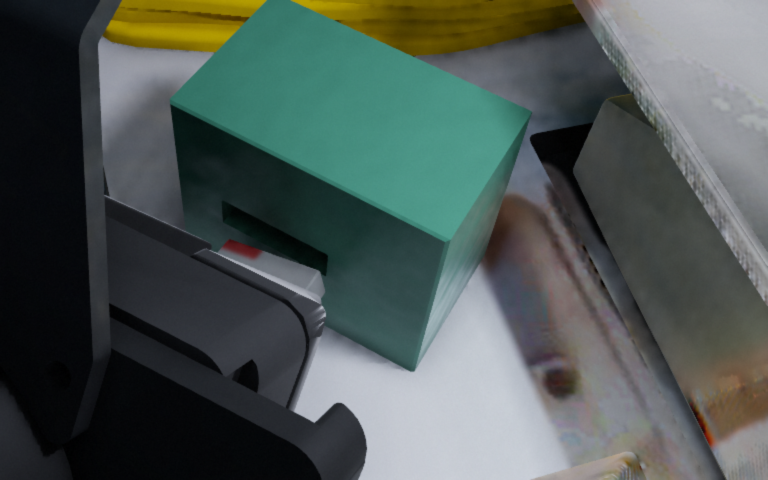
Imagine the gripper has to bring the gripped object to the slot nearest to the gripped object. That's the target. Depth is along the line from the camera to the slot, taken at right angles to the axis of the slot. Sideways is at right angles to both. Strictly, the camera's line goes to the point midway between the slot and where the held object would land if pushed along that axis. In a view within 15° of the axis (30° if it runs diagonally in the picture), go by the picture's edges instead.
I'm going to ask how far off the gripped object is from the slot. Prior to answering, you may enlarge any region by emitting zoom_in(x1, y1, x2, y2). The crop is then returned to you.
zoom_in(180, 120, 430, 370)
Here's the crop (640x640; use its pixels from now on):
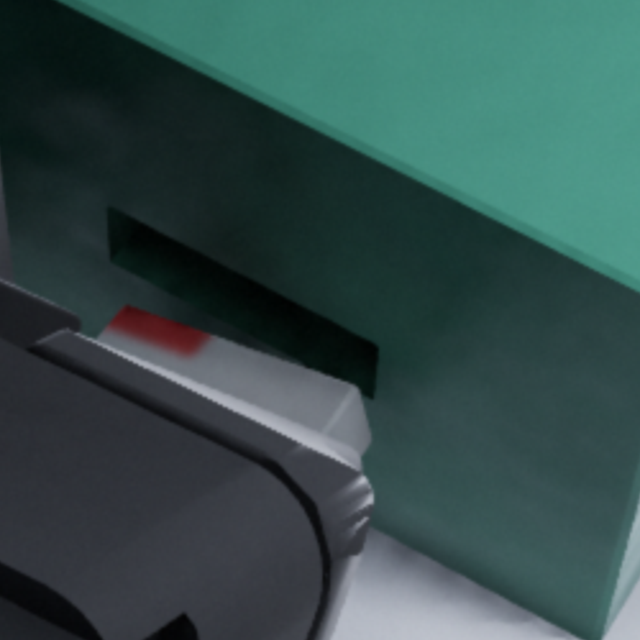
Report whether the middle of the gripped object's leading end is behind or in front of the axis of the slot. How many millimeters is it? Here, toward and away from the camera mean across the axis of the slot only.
3.6 mm behind
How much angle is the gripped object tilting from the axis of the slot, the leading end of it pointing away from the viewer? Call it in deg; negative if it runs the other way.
1
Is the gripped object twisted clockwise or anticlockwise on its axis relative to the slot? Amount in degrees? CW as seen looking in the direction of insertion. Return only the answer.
16° anticlockwise
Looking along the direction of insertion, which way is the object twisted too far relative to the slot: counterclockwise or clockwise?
counterclockwise
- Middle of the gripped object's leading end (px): [248, 368]
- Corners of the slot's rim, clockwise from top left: [106, 203], [379, 345], [374, 400], [109, 261]
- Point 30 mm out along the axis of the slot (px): [40, 557]
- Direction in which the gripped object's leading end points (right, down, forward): [0.49, -0.68, 0.55]
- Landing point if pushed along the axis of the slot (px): [265, 346]
